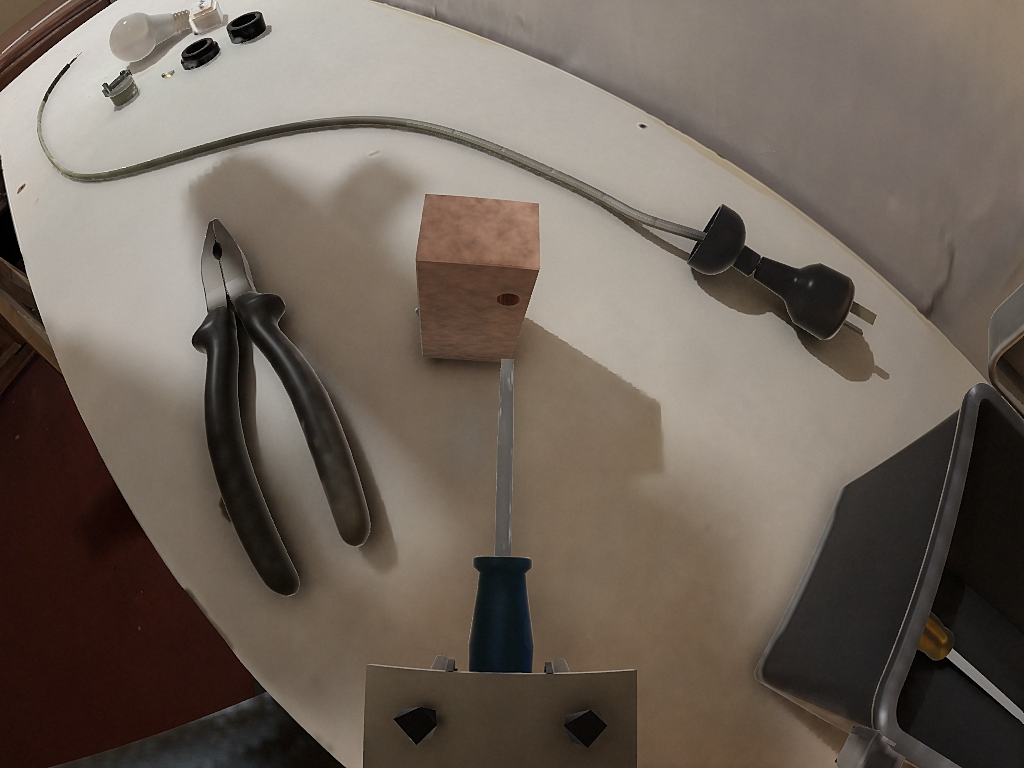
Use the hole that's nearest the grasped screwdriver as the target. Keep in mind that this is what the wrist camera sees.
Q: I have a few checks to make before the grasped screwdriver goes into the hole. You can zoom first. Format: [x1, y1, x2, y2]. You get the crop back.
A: [350, 270, 590, 510]
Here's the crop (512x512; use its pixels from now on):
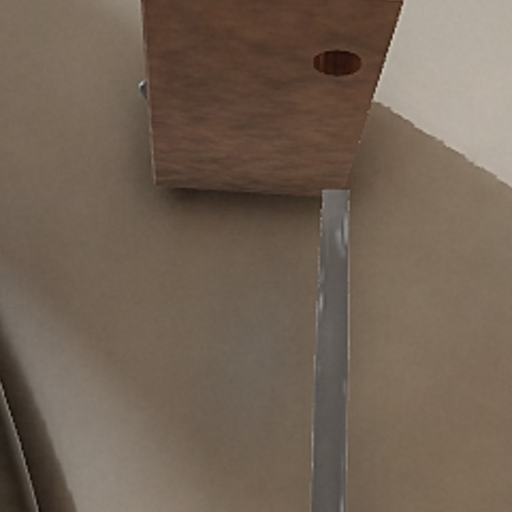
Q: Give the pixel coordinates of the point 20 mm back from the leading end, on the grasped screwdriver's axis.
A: x=332, y=310
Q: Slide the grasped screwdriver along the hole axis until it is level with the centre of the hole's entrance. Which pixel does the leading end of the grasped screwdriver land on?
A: x=338, y=45
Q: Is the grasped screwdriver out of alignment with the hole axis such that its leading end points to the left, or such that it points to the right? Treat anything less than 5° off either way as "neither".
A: neither
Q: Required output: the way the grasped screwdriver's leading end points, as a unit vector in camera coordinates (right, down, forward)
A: [0.02, -0.93, 0.36]
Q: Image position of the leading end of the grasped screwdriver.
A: x=335, y=190
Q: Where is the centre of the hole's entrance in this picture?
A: x=337, y=63
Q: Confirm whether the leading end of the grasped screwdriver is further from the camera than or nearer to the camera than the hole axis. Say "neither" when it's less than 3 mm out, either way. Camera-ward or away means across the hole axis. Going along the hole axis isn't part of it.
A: Nearer
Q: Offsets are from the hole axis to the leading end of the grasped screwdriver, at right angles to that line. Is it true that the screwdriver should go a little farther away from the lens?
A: Yes
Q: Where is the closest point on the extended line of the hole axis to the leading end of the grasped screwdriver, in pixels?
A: x=334, y=205
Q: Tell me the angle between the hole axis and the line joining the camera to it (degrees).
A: 58
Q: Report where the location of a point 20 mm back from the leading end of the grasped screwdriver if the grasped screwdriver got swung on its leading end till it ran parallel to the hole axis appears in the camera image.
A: x=333, y=309
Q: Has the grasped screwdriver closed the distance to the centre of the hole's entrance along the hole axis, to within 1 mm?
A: No
